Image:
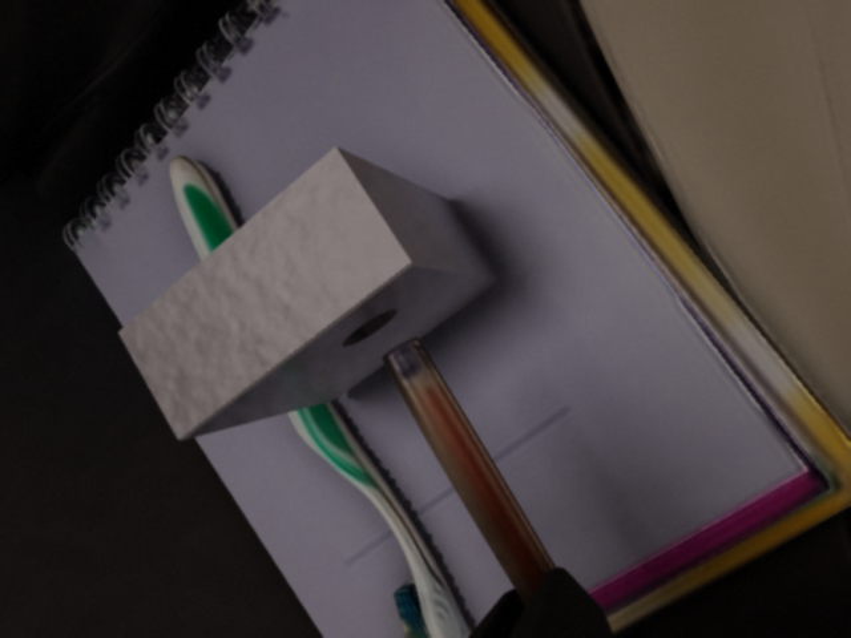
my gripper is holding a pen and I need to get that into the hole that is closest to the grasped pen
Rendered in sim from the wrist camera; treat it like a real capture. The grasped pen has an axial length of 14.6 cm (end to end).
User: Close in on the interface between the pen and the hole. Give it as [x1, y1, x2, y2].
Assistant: [240, 200, 520, 480]
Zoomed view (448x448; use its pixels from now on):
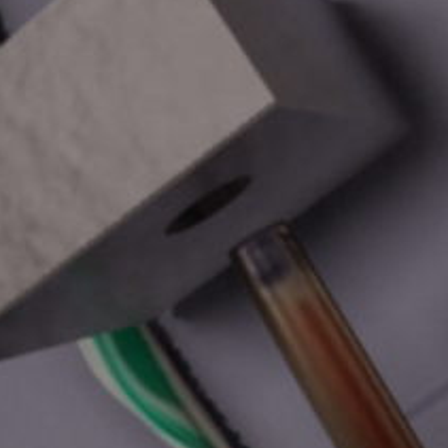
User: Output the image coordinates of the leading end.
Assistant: (255, 237)
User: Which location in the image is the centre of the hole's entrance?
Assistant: (208, 205)
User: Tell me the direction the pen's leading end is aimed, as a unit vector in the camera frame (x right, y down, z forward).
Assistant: [-0.51, -0.84, 0.20]
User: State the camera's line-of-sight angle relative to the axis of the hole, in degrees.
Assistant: 78
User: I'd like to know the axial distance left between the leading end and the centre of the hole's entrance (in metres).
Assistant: 0.0078
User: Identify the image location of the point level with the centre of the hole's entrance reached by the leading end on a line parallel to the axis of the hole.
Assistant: (225, 190)
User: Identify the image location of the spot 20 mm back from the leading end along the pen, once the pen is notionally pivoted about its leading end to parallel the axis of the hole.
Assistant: (335, 361)
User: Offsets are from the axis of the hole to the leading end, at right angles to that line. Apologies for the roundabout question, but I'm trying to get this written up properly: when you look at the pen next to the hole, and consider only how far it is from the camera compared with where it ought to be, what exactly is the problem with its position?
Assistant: It's too close to the camera
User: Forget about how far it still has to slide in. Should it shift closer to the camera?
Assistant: No
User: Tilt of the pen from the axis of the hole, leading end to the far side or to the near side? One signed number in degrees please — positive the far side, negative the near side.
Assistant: 1
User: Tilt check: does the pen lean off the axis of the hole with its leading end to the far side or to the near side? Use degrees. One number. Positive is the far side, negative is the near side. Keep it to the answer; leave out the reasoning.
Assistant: 1
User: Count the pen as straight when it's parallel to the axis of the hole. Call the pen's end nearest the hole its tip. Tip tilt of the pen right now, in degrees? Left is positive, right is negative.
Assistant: -2°
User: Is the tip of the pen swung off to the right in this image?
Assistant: Yes.
